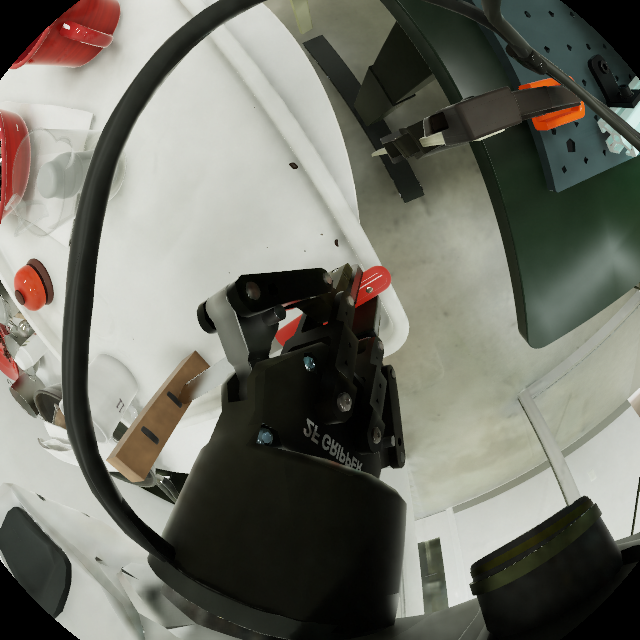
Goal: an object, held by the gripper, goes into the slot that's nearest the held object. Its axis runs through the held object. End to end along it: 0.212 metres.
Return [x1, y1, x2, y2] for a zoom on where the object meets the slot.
[120, 340, 220, 440]
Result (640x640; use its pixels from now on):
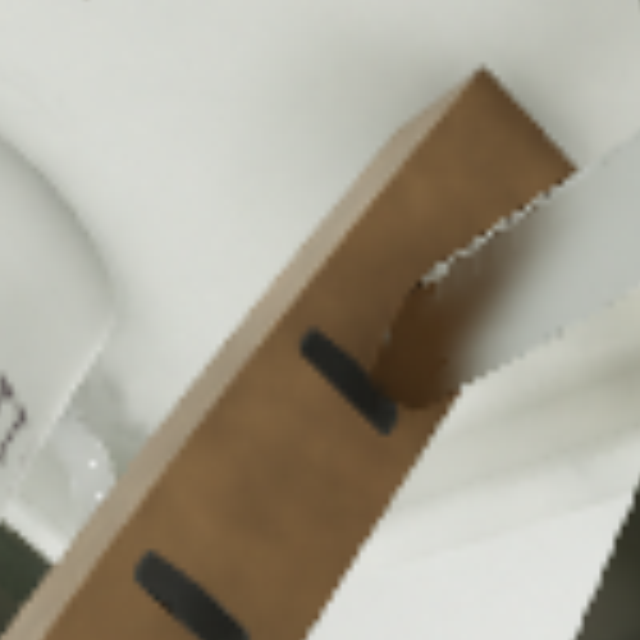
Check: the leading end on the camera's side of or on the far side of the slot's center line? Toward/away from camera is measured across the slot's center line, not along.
far side
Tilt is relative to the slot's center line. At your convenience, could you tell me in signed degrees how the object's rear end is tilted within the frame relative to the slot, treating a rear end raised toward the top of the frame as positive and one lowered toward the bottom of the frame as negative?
+2°
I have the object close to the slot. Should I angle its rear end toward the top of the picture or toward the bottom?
Bottom
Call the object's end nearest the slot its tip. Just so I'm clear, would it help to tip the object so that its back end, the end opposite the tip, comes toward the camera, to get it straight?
Yes
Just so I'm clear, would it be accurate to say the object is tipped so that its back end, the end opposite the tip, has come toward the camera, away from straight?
No
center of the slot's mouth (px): (350, 379)
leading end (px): (376, 391)
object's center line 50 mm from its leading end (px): (581, 259)
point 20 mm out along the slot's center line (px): (419, 338)
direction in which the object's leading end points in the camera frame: [-0.82, 0.51, 0.27]
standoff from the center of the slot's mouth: 1.7 mm
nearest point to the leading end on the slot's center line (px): (356, 376)
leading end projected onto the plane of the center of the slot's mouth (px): (370, 394)
